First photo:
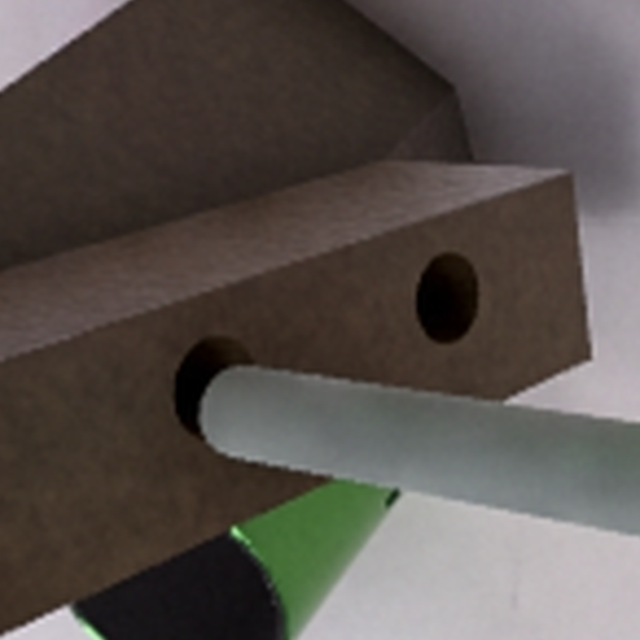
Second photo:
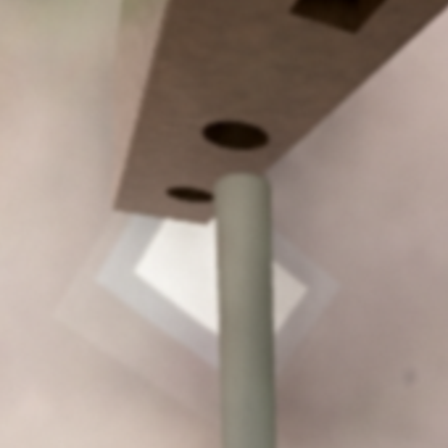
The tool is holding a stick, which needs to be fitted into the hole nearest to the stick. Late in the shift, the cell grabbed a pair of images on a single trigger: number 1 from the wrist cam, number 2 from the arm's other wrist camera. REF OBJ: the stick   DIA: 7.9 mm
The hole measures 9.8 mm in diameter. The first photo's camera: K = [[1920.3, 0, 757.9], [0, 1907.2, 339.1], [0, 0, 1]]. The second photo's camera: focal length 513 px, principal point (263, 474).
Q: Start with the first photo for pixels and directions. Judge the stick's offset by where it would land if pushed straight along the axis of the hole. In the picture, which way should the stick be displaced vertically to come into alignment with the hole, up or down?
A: Up
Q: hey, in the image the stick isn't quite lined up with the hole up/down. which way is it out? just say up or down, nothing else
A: down
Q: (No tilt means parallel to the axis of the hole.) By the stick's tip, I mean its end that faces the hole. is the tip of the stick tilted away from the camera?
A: yes
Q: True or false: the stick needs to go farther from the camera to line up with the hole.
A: True
